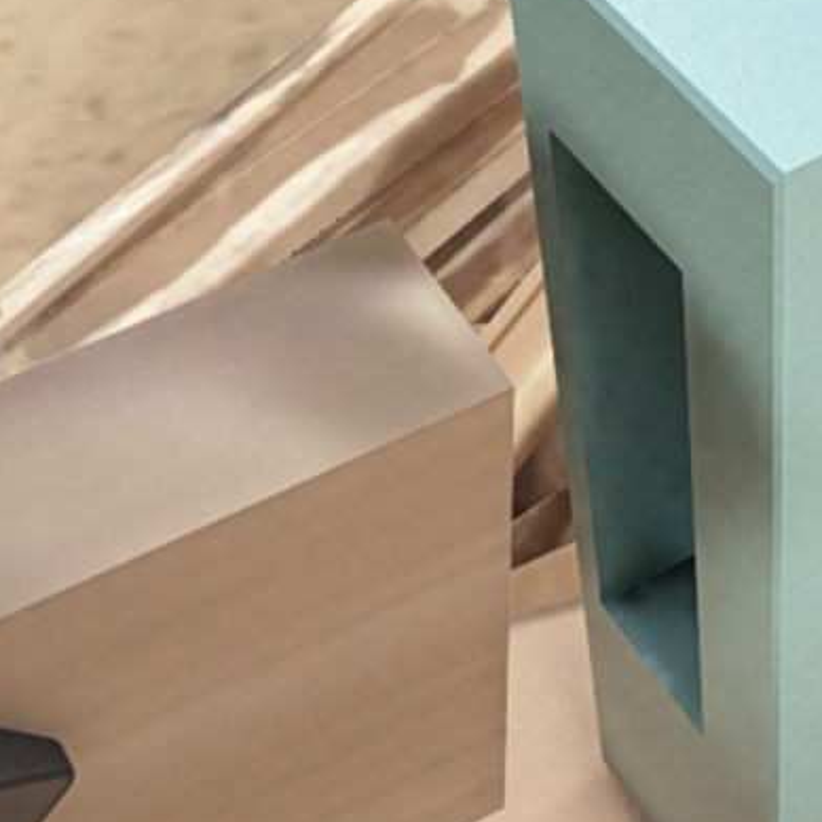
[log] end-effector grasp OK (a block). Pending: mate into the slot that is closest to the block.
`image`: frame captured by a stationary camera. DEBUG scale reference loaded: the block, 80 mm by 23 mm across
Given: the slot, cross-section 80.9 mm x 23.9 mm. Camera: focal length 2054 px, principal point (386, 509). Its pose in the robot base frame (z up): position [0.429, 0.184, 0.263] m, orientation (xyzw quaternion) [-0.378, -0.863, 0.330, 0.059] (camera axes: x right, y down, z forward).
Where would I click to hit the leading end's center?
(453, 548)
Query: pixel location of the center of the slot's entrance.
(634, 466)
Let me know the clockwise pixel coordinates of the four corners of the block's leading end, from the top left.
(389, 217), (514, 385), (504, 807), (411, 662)
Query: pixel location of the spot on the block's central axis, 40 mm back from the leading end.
(107, 711)
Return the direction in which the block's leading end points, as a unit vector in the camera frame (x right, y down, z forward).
[0.88, -0.41, 0.25]
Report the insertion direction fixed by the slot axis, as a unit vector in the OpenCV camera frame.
[0.88, -0.44, 0.18]
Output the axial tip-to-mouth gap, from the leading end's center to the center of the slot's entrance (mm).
22.8 mm
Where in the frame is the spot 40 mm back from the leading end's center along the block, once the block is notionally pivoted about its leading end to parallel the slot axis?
(112, 724)
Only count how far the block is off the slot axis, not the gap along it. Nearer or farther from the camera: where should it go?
farther
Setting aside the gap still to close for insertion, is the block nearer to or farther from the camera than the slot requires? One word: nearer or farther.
nearer
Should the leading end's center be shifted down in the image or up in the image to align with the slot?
Down
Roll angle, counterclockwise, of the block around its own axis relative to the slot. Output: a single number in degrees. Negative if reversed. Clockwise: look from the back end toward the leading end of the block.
-5
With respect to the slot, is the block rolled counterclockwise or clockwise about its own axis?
Clockwise
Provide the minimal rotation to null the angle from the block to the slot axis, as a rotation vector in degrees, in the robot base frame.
[1, 4, -1]
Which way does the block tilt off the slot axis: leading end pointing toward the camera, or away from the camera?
Away
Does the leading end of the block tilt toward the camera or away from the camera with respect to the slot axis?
Away
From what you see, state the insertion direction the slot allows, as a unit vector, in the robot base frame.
[-0.96, 0.29, 0.00]
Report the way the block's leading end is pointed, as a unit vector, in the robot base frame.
[-0.96, 0.28, -0.07]
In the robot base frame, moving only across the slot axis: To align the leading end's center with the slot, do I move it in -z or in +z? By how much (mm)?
-z, 3.4 mm
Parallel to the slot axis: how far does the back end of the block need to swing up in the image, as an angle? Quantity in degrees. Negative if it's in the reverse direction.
-2
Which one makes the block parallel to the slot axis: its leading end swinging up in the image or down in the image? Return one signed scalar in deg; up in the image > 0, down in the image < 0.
2
